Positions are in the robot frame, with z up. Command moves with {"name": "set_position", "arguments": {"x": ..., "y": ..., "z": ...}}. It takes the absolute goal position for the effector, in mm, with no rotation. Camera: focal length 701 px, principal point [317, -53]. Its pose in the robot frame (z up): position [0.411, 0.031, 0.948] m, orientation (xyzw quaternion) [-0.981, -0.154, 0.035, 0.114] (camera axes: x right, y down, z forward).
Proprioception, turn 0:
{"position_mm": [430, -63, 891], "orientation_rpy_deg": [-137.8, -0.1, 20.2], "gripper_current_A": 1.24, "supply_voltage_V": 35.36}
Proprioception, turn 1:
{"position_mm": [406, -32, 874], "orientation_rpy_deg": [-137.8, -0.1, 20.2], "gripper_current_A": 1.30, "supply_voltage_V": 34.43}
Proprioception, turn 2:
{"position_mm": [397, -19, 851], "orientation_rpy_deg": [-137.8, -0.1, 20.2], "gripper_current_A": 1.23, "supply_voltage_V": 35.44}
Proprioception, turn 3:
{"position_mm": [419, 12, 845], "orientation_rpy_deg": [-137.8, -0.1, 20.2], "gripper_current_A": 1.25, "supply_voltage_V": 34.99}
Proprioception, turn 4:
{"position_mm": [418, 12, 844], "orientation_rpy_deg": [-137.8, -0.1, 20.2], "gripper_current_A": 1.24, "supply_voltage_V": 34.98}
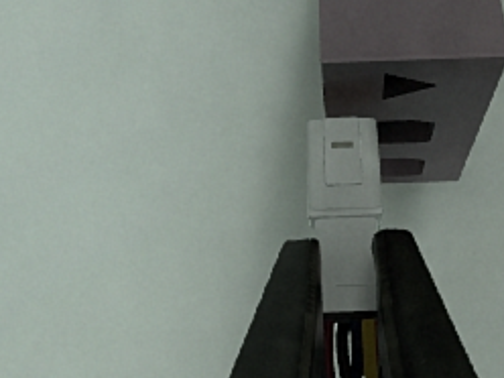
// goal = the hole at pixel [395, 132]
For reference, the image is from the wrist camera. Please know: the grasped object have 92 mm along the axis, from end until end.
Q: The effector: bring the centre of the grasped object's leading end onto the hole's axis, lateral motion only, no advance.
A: {"name": "set_position", "arguments": {"x": 429, "y": 10, "z": 828}}
